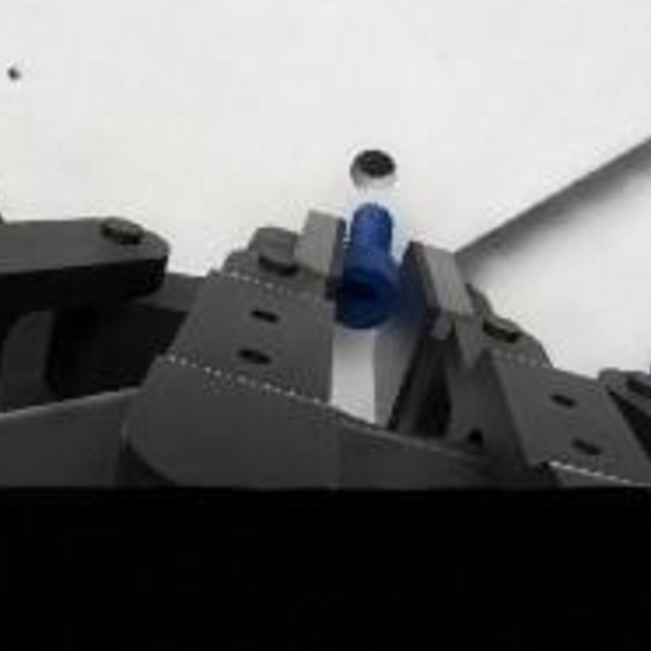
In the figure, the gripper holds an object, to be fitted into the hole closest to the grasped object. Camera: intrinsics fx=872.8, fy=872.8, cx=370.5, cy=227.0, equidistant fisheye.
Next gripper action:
Tilt the object's tail end 10 deg up in the image, pivoting on its leading end. Shift the object 7.7 mm up in the image. Then guide it straight in.
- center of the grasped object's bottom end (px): [372, 222]
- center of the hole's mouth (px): [373, 172]
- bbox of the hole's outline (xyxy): [350, 150, 395, 194]
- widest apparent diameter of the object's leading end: 42 px
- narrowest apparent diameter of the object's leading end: 37 px
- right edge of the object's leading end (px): [394, 222]
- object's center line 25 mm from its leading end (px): [361, 289]
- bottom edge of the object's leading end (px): [373, 241]
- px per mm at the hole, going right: 5.0
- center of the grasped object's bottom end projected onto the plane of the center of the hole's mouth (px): [375, 209]
